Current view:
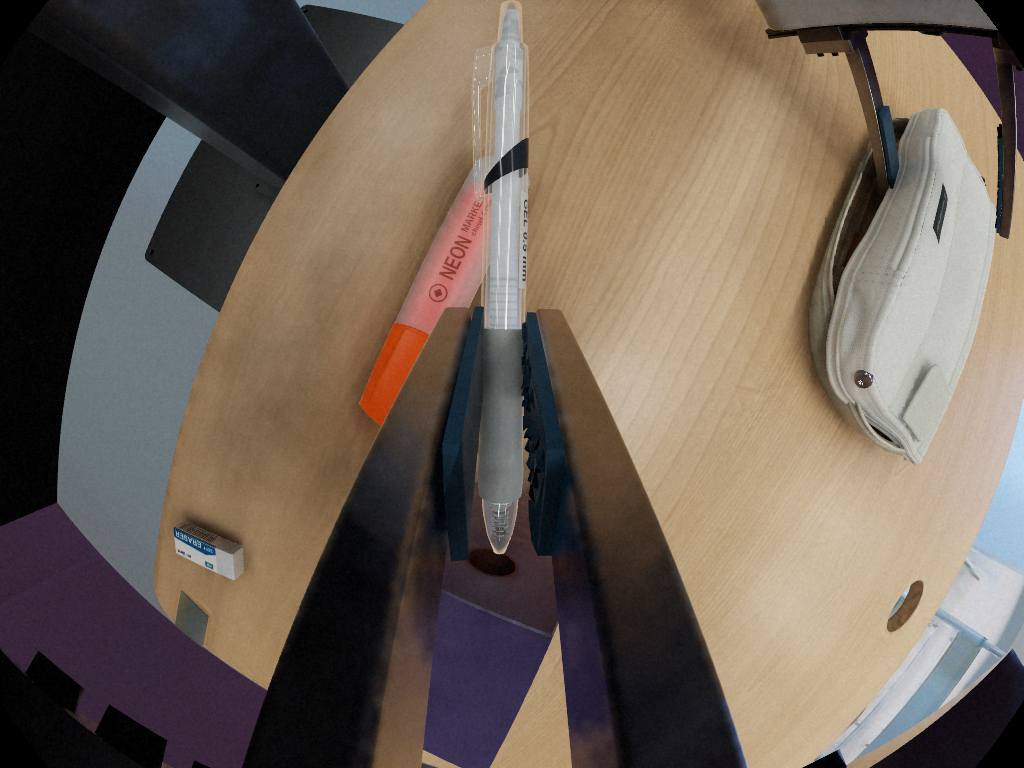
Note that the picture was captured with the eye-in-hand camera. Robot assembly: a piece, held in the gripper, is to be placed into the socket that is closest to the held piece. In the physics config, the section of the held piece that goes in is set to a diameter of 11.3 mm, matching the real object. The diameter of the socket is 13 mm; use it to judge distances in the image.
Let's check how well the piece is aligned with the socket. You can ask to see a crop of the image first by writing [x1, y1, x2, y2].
[390, 380, 600, 590]
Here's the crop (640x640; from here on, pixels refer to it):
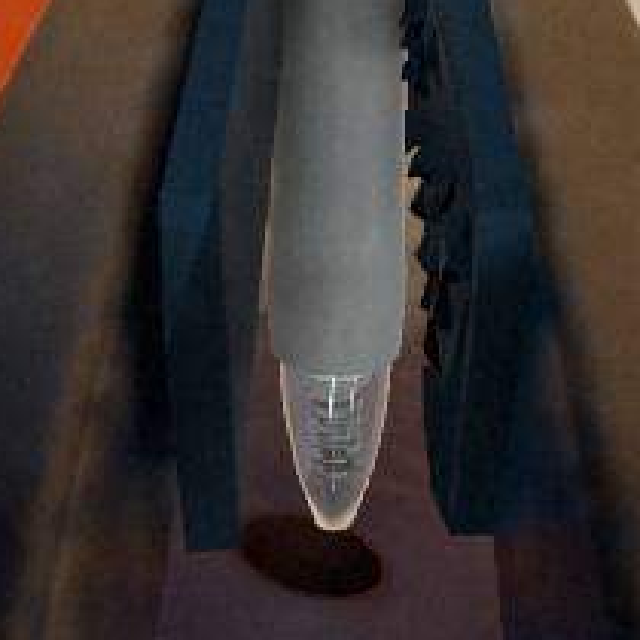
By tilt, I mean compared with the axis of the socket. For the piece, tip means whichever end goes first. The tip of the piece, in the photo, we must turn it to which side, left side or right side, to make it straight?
left
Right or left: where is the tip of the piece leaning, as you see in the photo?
right
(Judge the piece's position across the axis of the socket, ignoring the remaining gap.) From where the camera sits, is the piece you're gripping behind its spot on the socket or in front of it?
Behind
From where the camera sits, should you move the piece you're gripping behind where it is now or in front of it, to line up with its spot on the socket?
In front
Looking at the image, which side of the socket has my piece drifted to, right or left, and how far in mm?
Right, 1.1 mm
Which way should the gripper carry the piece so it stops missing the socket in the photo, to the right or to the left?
It should carry it to the left.
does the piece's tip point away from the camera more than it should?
yes
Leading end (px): (333, 520)
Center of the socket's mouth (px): (310, 554)
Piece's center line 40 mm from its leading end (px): (338, 87)
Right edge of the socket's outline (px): (382, 575)
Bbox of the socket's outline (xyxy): [236, 515, 382, 596]
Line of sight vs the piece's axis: 55 deg
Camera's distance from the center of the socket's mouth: 11.2 cm
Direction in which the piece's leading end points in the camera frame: [-0.02, 0.98, 0.20]
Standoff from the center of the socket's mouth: 1.8 mm
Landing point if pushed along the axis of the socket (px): (328, 537)
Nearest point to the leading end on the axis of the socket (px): (315, 537)
